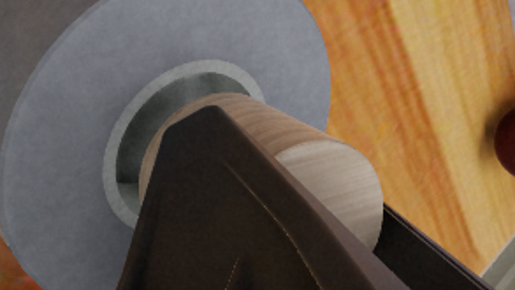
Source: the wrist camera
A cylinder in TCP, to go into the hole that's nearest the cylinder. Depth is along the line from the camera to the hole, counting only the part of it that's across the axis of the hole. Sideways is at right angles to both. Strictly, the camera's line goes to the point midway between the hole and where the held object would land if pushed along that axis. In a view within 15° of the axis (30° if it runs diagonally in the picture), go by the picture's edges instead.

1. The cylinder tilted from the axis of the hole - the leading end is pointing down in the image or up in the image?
Down

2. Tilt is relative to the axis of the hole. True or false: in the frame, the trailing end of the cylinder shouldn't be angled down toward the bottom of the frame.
False

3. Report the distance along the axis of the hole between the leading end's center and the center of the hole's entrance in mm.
9.2 mm

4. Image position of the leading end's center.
[216, 172]

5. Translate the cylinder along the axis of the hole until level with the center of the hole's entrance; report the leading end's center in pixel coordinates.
[189, 151]

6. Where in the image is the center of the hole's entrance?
[191, 150]

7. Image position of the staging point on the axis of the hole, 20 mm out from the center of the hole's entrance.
[252, 199]

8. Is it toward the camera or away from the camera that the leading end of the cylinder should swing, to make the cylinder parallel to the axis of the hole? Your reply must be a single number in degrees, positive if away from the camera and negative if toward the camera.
-10
